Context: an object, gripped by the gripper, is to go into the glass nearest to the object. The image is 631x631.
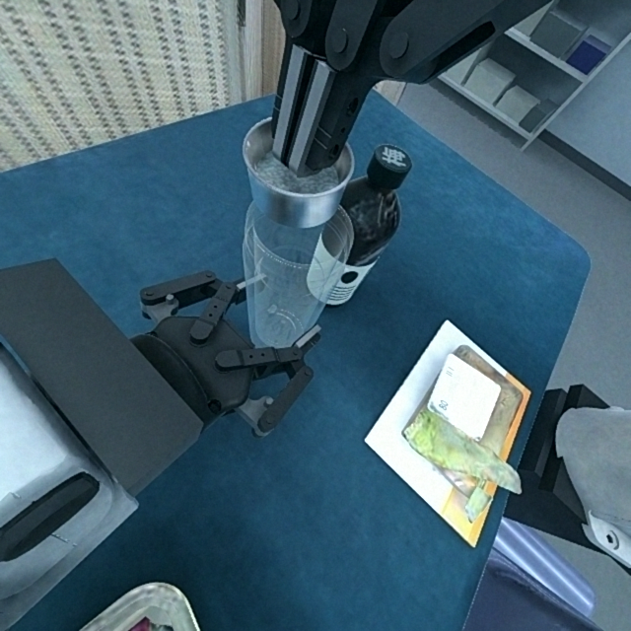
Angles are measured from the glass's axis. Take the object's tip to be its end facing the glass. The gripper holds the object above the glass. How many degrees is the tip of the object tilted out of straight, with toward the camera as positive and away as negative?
-5°
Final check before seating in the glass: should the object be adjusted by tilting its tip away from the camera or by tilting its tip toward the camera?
It should be adjusted by tilting its tip 5° toward the camera.
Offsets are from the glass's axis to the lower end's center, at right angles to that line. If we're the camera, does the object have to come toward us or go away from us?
toward us
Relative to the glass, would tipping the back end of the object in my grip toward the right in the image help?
Yes
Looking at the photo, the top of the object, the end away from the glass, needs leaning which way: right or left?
right
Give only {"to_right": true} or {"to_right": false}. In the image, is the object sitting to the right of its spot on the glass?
{"to_right": false}
